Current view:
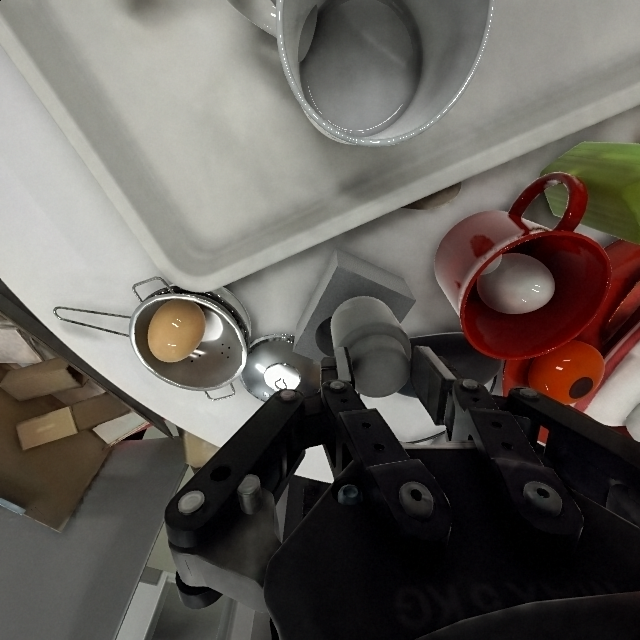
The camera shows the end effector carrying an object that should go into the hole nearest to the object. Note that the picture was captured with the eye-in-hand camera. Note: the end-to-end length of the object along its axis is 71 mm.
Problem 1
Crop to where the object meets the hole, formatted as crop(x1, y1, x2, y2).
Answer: crop(220, 240, 460, 480)
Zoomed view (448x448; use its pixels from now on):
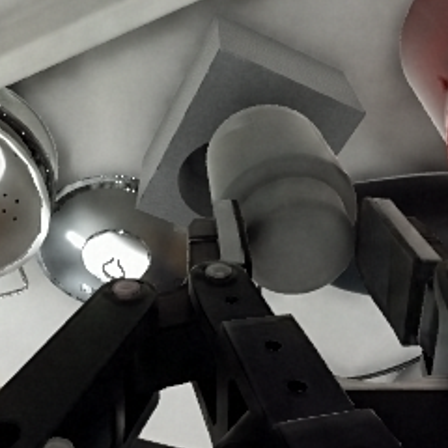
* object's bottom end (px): (264, 156)
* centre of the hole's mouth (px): (230, 181)
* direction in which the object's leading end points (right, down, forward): [-0.01, -0.33, 0.94]
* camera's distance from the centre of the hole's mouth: 25.9 cm
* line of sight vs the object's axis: 21°
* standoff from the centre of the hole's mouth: 20.8 mm
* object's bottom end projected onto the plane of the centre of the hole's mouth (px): (259, 130)
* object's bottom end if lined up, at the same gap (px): (232, 209)
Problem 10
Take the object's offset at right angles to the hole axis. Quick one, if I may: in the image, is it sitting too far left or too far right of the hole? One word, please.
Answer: right
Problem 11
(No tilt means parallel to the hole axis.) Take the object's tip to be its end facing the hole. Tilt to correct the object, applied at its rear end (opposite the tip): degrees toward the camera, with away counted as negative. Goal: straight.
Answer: -10°
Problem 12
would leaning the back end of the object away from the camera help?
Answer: yes
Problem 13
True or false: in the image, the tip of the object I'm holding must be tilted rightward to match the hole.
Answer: True
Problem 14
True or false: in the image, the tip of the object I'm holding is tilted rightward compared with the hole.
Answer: False
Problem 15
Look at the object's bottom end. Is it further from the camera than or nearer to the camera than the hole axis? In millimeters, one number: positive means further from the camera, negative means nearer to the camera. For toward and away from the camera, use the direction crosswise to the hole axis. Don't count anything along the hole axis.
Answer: -22.8
